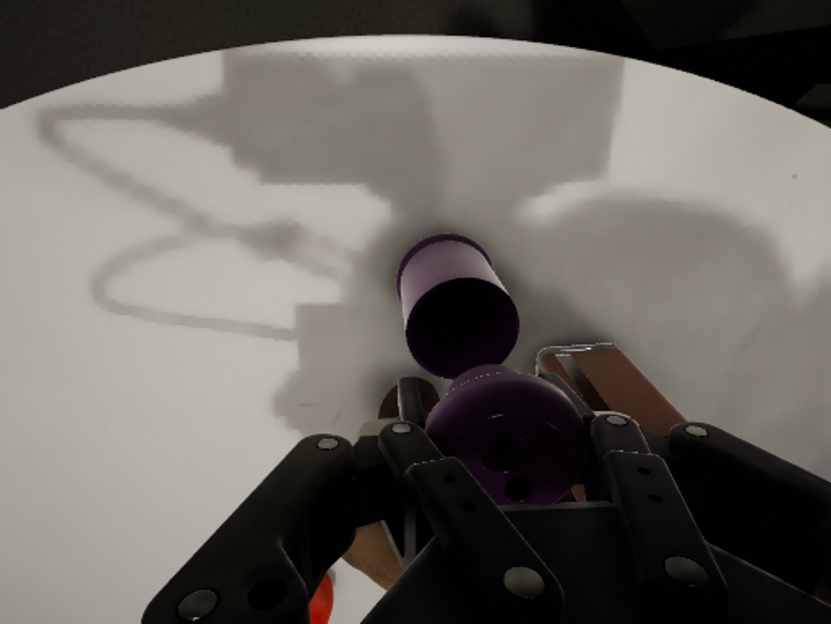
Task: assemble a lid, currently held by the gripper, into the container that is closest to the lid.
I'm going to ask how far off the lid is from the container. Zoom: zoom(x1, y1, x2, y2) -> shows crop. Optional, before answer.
zoom(260, 220, 590, 550)
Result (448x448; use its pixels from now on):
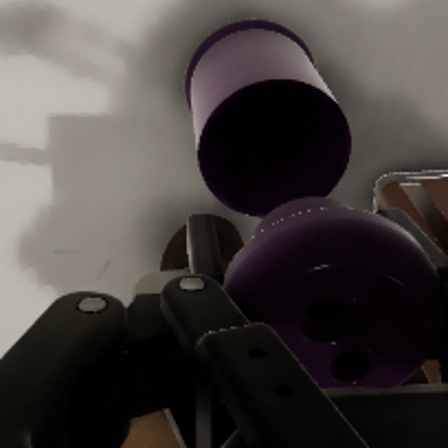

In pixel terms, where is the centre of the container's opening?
[275, 152]

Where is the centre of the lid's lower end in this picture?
[309, 250]

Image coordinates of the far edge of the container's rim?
[295, 209]

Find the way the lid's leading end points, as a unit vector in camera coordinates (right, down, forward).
[-0.05, -0.41, 0.91]

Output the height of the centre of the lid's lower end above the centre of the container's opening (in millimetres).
33

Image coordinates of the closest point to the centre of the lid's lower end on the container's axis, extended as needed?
[298, 216]

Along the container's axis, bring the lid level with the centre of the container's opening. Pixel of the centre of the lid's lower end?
[285, 182]

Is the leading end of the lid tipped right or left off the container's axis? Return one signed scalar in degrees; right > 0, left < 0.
1

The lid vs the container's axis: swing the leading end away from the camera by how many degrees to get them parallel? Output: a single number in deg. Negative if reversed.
-1

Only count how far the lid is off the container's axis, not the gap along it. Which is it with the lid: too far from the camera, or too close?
Too far from the camera, 10 mm.
